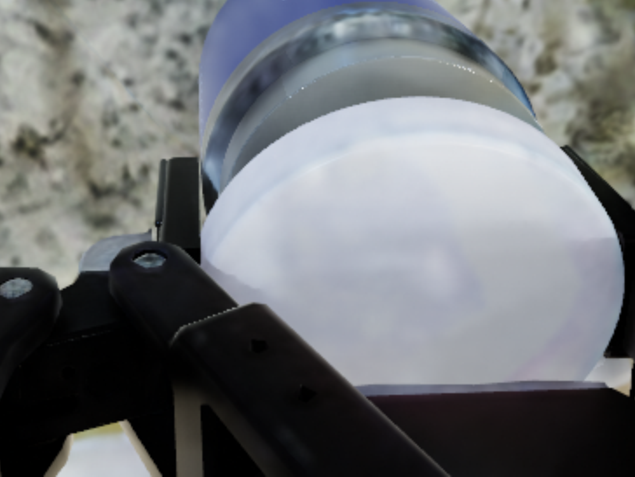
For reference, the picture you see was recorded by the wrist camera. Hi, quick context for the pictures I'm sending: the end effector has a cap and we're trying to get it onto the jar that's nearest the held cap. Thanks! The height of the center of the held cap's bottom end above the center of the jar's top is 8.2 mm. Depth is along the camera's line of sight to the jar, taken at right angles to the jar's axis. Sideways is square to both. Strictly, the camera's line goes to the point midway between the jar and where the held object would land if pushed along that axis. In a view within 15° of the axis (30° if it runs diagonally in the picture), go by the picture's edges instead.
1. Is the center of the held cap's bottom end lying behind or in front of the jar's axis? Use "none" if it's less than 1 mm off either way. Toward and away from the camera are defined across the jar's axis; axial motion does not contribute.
behind

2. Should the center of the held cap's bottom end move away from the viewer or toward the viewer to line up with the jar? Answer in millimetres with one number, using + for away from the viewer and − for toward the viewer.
-5

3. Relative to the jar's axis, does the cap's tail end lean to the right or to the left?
left

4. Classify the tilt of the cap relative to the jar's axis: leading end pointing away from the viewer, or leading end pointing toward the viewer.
toward

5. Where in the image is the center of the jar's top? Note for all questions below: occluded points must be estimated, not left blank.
[390, 218]

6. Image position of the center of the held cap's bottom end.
[392, 273]

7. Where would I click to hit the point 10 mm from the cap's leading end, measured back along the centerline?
[406, 316]

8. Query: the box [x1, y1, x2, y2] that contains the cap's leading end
[193, 96, 597, 417]

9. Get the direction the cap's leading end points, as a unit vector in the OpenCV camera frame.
[-0.01, -0.43, 0.91]

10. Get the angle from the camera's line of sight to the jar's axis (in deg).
30

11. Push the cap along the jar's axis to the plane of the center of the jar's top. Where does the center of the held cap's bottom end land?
[381, 248]

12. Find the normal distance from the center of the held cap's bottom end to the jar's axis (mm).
6
